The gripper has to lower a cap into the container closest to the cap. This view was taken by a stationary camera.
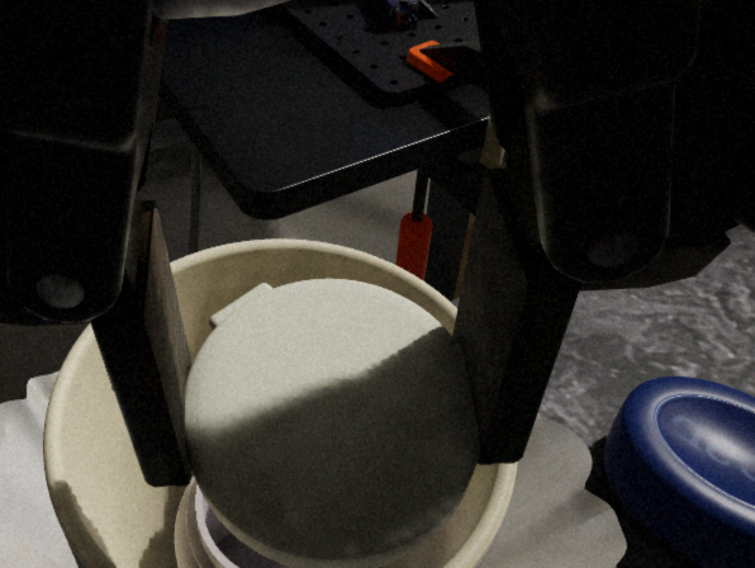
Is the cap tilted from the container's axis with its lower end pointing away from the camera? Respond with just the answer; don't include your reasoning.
yes

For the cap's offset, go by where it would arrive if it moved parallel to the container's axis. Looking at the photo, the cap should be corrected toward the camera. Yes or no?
No

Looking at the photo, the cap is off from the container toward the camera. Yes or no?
Yes

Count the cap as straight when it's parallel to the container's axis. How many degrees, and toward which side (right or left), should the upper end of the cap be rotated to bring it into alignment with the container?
2° to the right

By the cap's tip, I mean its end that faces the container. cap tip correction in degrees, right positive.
-2
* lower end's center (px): (329, 421)
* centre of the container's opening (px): (279, 397)
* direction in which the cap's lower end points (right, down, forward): [0.07, 0.67, 0.74]
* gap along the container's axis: 17.8 mm
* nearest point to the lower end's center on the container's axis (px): (276, 335)
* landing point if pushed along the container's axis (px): (327, 482)
